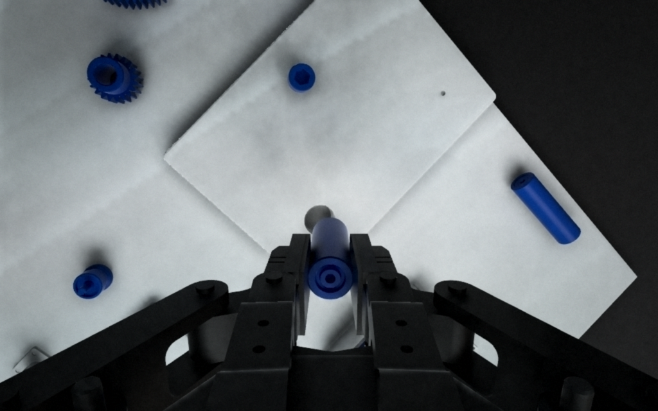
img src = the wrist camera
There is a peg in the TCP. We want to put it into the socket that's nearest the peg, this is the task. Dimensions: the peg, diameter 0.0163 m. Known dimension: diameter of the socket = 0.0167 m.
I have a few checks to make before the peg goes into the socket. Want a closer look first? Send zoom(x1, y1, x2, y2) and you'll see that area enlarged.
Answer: zoom(270, 150, 400, 280)
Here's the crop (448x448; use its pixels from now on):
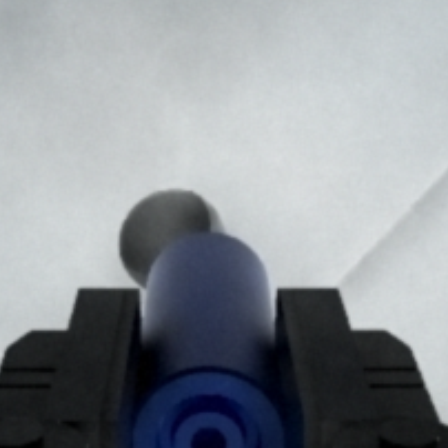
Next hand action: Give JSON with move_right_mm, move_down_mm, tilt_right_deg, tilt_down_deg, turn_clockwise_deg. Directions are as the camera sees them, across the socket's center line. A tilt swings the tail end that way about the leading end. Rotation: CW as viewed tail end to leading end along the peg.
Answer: {"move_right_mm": 0.5, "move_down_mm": -0.1, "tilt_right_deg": 10, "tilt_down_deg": -6, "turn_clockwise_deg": 0}
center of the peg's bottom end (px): (208, 289)
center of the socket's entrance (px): (173, 242)
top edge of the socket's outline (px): (172, 189)
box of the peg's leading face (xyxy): [147, 230, 269, 346]
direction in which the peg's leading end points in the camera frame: [0.00, -0.25, 0.97]
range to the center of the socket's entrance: 22.4 cm
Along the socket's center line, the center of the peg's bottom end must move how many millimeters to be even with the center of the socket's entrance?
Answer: Can't tell exactly when looking along the axis: about 17 to 40 mm. A side view would help.
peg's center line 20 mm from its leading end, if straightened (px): (237, 325)
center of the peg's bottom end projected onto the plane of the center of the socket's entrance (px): (169, 243)
